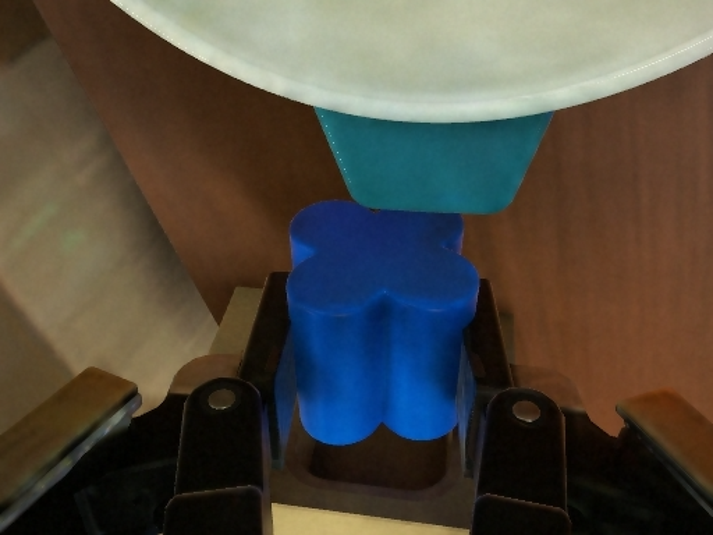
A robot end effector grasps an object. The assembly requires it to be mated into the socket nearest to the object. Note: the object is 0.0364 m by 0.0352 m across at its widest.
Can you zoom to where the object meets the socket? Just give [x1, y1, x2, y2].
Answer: [240, 185, 590, 535]
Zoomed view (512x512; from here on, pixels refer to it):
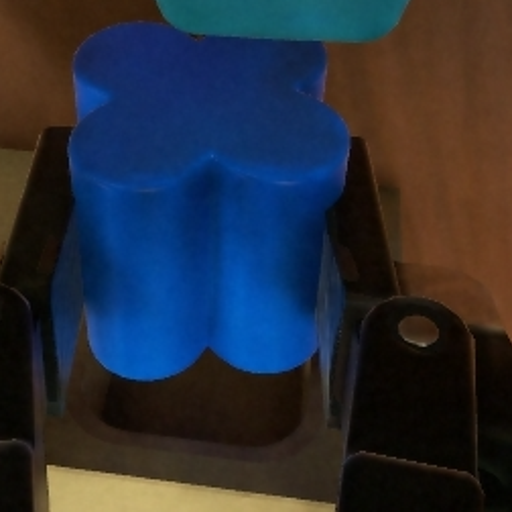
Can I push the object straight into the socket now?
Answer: No. Roll the object 12 degrees clockwise, as seen from its tail end. Then slide it straight in.
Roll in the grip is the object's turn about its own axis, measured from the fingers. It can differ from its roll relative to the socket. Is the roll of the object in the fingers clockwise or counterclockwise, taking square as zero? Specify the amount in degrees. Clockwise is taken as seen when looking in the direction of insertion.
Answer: counterclockwise, 7 degrees
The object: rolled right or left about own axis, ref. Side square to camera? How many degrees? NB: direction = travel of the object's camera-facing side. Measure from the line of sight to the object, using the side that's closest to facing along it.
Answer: right, 6 degrees
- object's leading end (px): (201, 286)
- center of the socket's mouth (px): (201, 344)
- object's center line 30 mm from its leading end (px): (204, 147)
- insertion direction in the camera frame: [0.01, 0.76, 0.65]
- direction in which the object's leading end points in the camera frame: [0.01, 0.76, 0.65]
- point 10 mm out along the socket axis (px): (202, 307)
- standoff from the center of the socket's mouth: 14.7 mm
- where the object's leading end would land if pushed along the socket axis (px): (200, 342)
